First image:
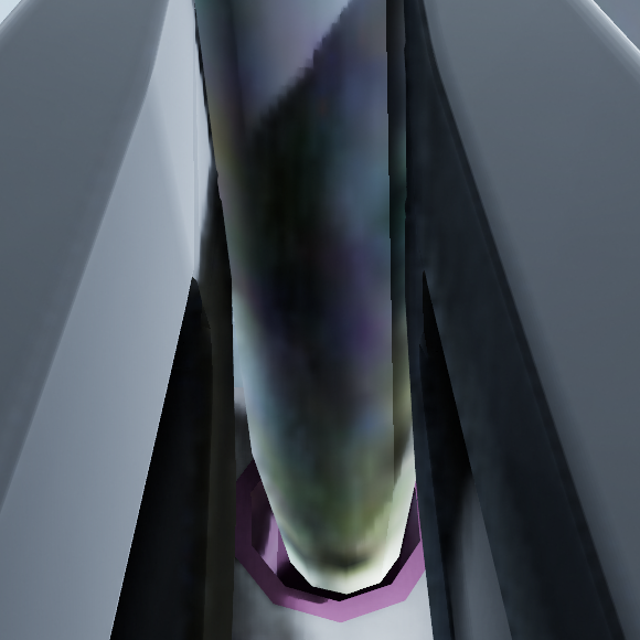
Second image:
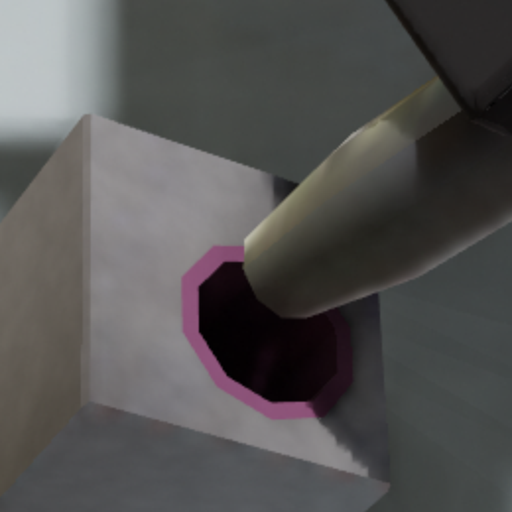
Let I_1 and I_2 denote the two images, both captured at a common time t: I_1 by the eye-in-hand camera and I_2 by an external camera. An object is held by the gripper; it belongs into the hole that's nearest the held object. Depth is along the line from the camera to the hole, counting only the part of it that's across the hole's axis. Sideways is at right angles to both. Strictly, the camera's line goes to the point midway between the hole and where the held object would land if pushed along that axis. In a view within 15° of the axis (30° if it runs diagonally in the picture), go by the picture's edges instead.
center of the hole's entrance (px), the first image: x=334, y=515
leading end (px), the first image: x=343, y=542
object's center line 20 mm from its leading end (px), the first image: x=328, y=300
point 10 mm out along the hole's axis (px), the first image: x=344, y=432
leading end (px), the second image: x=284, y=270
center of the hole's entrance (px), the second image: x=268, y=331
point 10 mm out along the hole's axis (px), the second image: x=349, y=247
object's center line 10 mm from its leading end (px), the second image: x=378, y=209
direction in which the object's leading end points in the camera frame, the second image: [-0.61, 0.28, 0.74]
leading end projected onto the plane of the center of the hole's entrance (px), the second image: x=263, y=292
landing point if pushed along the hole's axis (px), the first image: x=341, y=561
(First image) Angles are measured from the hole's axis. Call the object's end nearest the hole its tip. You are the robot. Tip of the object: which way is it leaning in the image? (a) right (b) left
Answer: a
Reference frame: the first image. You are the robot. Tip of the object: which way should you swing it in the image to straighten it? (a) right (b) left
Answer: b
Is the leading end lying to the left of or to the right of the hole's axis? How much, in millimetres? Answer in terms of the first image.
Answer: 0.7 mm right
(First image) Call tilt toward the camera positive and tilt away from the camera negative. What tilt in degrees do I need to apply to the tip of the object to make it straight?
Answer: -8°
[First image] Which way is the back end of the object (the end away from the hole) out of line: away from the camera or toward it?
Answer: Away from the camera
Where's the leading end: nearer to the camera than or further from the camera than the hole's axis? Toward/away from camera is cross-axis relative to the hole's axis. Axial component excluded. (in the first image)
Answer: nearer
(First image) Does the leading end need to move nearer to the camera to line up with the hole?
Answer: no
